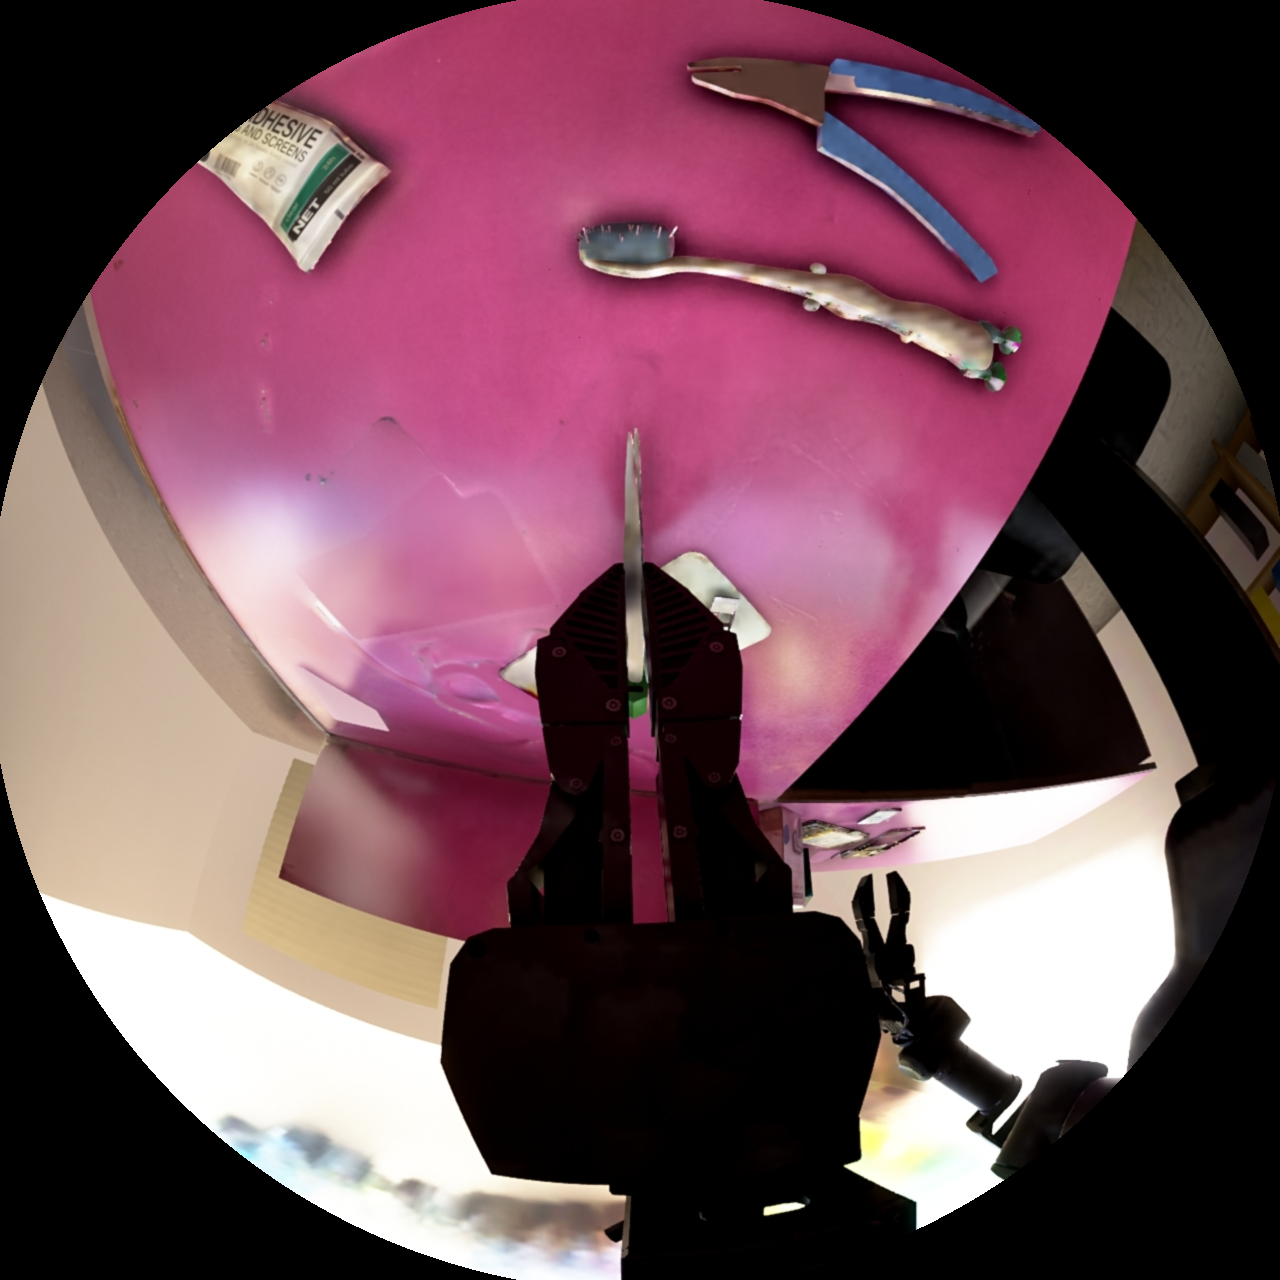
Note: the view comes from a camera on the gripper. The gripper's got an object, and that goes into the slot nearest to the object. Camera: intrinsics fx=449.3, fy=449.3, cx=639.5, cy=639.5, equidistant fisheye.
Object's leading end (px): (635, 680)
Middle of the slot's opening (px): (634, 688)
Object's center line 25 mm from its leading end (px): (635, 651)
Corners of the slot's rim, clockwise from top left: (625, 685), (643, 686), (642, 692), (625, 691)
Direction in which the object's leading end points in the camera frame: [-0.01, 0.64, 0.77]
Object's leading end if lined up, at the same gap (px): (634, 687)
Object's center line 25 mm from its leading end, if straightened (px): (635, 651)

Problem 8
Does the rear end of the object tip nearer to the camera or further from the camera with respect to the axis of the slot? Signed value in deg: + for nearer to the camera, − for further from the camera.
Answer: 0

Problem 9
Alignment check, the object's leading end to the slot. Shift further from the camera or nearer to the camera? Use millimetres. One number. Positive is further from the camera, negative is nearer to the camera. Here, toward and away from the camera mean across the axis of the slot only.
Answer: -4.1

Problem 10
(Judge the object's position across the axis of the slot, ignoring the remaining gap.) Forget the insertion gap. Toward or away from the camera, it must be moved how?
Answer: Toward the camera

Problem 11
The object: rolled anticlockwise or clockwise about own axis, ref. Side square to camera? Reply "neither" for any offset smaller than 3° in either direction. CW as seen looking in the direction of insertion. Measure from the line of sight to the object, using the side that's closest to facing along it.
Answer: Clockwise

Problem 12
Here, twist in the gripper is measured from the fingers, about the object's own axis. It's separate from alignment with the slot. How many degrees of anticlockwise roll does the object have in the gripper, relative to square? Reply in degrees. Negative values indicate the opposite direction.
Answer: -10
